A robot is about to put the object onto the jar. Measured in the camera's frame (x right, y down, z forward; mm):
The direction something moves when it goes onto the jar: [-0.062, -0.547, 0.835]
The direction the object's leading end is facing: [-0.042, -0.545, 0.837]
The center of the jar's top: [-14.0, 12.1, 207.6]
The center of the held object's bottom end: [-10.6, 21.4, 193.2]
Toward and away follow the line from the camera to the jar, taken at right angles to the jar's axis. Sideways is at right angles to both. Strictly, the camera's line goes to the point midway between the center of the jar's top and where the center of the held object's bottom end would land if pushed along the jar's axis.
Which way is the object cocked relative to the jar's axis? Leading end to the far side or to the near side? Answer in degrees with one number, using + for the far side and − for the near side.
0

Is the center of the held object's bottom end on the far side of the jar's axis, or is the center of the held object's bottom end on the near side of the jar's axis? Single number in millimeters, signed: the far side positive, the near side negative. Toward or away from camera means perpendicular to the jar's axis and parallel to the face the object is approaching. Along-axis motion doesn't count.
-0.2

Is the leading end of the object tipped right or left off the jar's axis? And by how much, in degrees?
1 degree right

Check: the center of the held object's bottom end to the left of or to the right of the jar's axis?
Right
